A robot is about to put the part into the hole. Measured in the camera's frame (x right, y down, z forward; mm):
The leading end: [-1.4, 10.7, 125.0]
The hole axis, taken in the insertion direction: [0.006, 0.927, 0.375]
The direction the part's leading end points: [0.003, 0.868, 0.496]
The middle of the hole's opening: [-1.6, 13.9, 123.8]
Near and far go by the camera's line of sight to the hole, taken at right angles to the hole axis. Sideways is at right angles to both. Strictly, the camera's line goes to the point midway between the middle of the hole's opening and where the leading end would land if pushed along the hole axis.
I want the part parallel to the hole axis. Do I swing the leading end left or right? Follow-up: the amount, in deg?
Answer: 0°
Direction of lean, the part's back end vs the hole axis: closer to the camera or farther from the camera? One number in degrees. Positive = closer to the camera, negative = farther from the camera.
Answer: +8
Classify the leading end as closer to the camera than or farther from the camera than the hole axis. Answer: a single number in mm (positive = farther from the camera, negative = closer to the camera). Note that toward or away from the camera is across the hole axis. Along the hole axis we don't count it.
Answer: +2.3
